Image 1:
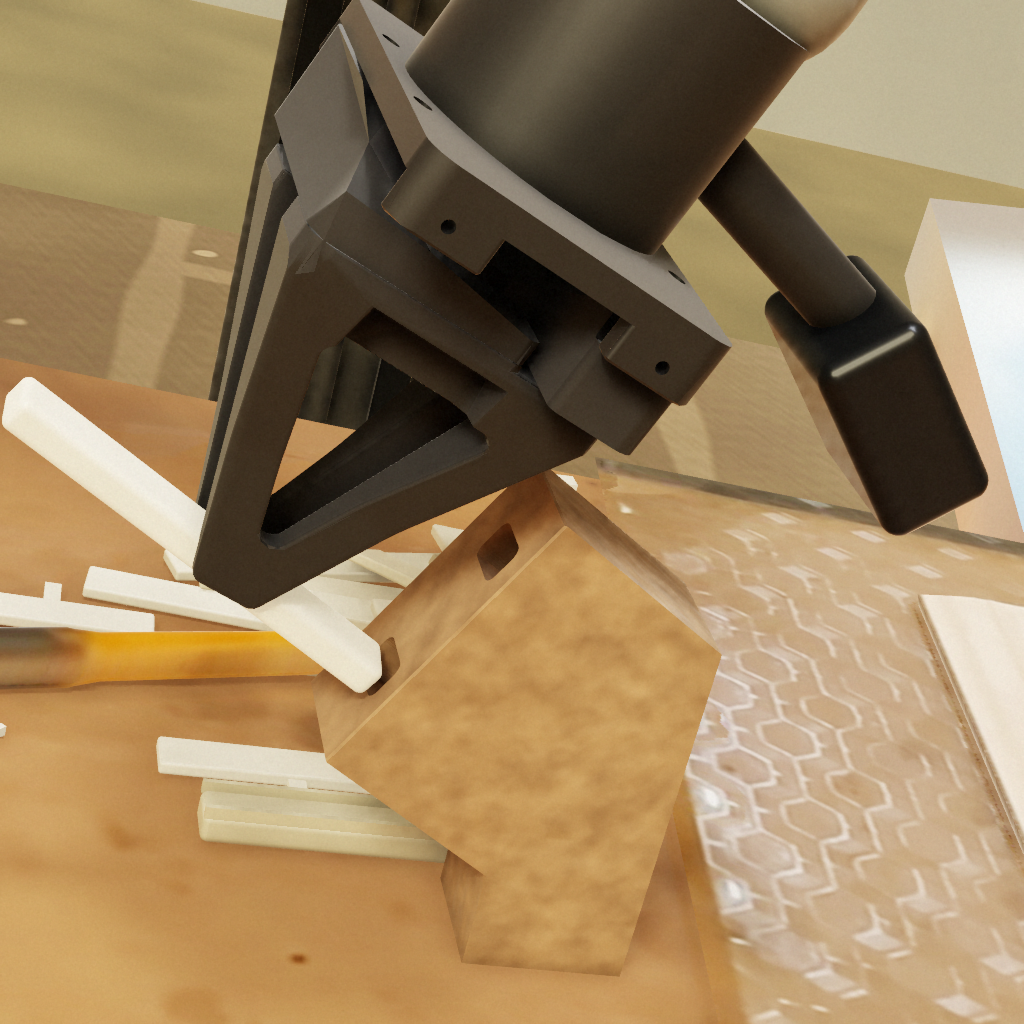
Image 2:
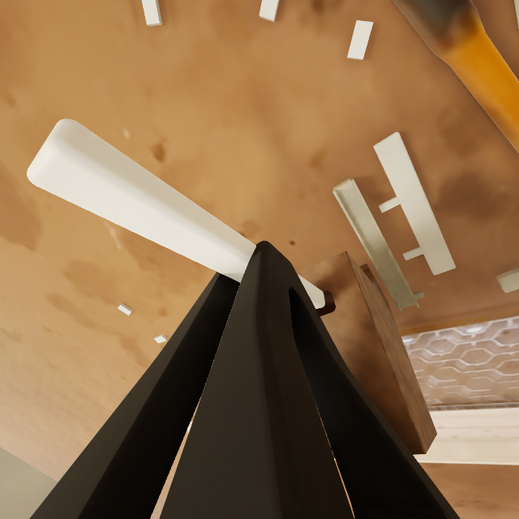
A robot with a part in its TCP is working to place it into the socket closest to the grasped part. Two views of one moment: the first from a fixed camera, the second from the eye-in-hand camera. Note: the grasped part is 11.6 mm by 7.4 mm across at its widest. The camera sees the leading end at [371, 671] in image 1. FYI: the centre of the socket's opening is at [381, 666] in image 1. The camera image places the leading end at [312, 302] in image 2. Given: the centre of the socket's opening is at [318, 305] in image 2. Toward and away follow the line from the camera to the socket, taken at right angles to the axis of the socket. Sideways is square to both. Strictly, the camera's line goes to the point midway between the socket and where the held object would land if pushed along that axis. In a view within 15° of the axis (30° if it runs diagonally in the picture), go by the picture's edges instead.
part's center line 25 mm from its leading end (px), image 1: [280, 602]
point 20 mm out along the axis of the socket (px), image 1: [308, 611]
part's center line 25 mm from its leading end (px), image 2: [281, 283]
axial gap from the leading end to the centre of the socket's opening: 1.4 mm
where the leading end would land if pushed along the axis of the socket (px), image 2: [314, 302]
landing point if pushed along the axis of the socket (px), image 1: [376, 674]

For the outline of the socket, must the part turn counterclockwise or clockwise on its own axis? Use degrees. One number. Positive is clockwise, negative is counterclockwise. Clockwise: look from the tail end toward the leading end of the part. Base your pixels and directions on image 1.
-6

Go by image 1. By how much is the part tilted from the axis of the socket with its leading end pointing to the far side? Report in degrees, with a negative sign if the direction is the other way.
1

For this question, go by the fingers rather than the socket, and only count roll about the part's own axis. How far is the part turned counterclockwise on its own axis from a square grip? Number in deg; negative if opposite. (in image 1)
-7

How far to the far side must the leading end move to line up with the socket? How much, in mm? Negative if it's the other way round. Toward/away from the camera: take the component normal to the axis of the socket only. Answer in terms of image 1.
0.9

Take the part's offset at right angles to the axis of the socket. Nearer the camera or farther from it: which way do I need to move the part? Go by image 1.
Farther from it.

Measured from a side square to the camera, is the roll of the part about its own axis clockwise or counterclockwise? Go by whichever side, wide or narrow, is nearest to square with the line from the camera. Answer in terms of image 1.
clockwise
